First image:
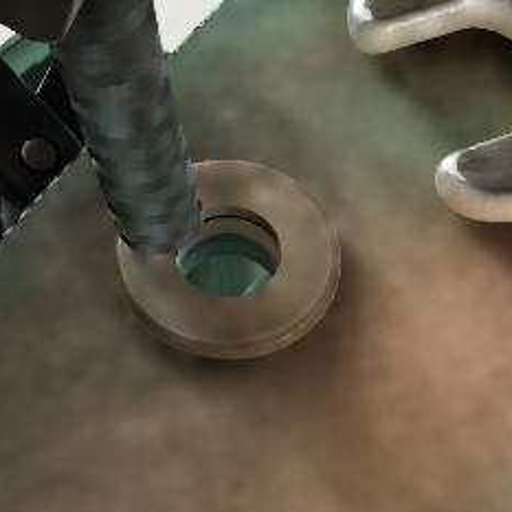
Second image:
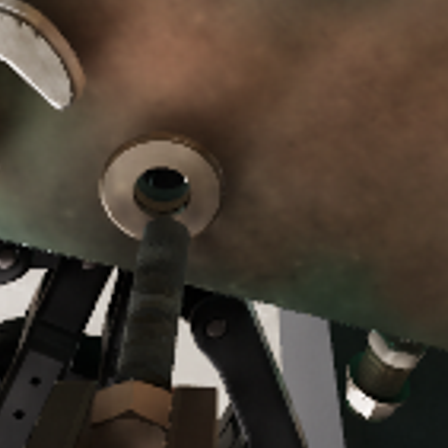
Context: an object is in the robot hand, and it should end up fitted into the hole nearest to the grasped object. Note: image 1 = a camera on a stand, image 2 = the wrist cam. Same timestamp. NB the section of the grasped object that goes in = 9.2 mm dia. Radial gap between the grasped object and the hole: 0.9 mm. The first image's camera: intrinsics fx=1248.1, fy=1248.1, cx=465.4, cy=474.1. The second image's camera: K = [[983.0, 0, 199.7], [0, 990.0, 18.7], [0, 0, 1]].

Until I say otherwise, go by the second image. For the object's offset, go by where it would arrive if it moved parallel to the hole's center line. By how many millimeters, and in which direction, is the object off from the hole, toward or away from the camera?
7 mm away from the camera

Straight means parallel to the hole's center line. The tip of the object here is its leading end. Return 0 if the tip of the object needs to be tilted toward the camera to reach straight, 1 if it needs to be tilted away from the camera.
1

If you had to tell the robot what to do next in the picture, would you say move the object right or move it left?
I'd say move it left.
